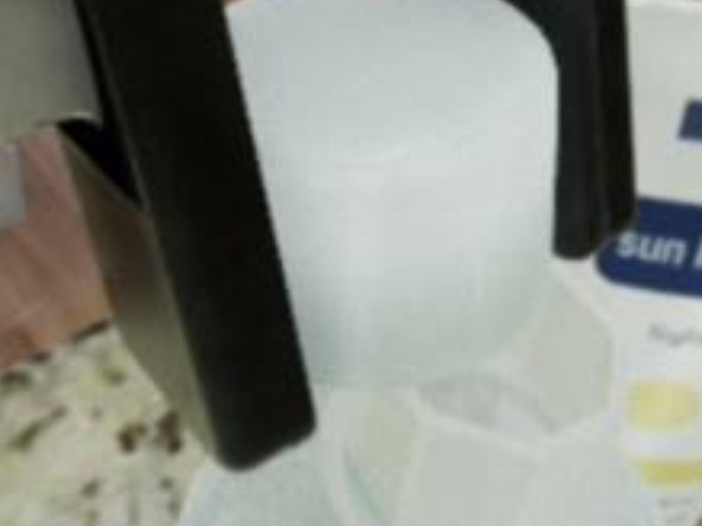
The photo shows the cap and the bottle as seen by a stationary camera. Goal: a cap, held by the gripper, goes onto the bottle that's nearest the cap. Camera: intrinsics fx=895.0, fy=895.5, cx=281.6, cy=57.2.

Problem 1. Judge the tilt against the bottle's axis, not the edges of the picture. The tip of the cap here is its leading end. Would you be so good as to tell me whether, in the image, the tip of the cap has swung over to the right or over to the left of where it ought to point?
It has swung 9° over to the right.

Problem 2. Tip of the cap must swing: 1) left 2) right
1

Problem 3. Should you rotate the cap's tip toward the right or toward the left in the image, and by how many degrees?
Toward the left, 9°

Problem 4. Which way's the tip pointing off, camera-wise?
Toward the camera.

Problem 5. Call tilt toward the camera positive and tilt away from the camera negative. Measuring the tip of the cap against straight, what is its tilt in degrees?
+2°

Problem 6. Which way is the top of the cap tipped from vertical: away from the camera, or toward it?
away

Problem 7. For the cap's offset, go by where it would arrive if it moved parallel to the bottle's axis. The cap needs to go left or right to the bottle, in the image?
Right

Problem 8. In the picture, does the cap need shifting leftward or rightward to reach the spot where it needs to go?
It needs shifting rightward.
